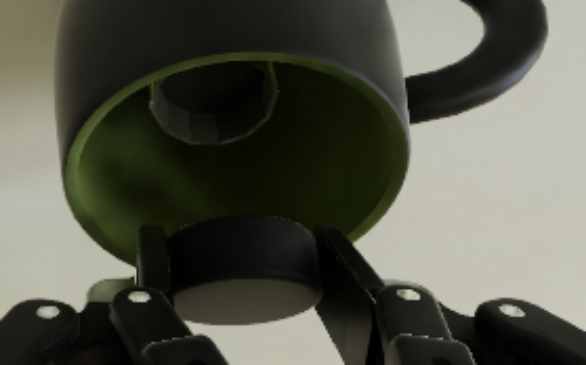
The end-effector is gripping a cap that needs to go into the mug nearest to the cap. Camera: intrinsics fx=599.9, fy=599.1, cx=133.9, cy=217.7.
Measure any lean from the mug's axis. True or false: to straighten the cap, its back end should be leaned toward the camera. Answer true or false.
true
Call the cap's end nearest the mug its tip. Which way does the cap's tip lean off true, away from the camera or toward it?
Toward
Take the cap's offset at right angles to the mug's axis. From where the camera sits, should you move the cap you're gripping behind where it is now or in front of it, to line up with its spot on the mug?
In front
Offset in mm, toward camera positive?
-17.2 mm
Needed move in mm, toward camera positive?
17.2 mm
